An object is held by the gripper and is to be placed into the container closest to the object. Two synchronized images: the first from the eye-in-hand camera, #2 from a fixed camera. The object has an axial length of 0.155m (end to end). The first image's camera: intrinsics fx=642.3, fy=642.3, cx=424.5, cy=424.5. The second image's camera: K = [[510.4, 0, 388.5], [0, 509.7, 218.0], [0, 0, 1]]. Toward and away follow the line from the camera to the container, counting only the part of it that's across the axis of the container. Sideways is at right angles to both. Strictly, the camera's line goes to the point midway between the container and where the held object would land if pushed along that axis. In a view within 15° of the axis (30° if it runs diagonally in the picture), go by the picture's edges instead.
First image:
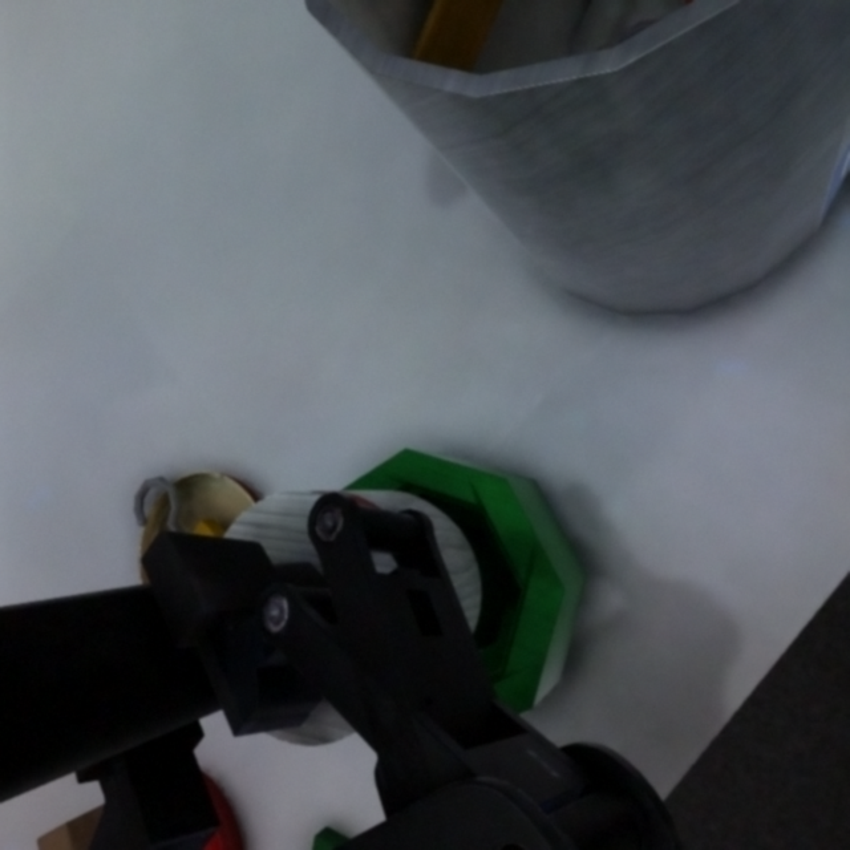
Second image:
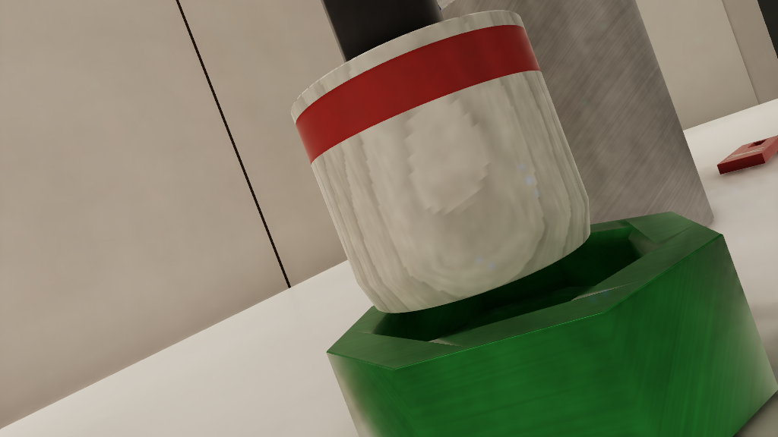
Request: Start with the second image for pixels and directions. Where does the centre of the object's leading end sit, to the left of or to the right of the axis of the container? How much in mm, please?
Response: 4.3 mm left
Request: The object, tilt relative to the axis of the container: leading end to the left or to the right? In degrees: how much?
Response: 0°
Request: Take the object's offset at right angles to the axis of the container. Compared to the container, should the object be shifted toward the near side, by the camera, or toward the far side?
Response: Toward the near side, 2.0 mm.
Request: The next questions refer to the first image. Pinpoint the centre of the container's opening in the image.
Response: (418, 594)
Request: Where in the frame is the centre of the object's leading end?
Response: (399, 585)
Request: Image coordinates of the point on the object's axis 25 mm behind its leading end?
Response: (349, 599)
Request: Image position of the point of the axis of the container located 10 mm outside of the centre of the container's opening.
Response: (401, 599)
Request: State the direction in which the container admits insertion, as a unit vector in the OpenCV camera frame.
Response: [0.44, 0.09, 0.89]
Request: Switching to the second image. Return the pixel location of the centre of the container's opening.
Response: (504, 278)
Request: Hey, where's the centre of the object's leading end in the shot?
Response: (479, 267)
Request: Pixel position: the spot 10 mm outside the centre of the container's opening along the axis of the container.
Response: (488, 235)
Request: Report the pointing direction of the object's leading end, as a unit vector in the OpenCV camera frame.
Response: [0.36, 0.93, 0.03]
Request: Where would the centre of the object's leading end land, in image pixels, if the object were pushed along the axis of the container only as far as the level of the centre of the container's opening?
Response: (485, 283)
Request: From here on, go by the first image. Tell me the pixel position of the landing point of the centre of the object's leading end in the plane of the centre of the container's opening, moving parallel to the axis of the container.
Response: (405, 584)
